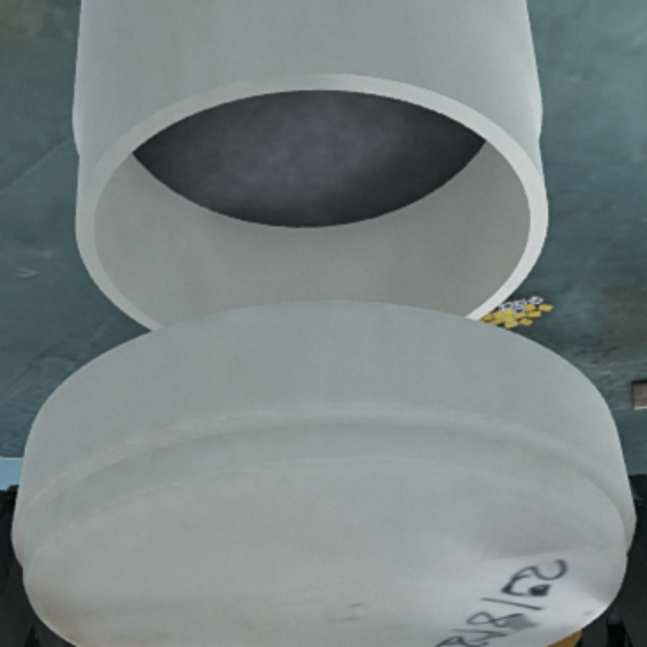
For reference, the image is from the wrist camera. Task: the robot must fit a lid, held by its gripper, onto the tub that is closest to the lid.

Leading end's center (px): (323, 478)
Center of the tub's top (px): (314, 253)
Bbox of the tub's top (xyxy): [77, 72, 546, 365]
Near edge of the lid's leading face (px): (316, 293)
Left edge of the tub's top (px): (81, 261)
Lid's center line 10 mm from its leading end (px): (326, 561)
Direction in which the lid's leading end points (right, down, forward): [-0.03, -0.89, 0.45]
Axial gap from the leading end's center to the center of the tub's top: 26.2 mm
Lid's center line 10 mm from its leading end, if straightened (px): (327, 565)
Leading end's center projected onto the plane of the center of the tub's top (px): (315, 275)
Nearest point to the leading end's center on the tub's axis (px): (322, 462)

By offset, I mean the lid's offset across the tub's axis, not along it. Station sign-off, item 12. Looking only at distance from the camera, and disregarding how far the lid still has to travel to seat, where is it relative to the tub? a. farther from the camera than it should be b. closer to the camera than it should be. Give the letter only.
a

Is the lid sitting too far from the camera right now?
Yes

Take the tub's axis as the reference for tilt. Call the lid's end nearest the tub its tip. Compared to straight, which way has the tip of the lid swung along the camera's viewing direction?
Away from the camera

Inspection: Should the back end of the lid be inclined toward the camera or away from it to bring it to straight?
The back end should be inclined 6° away from the camera.

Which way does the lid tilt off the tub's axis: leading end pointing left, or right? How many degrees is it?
Right, 1 deg
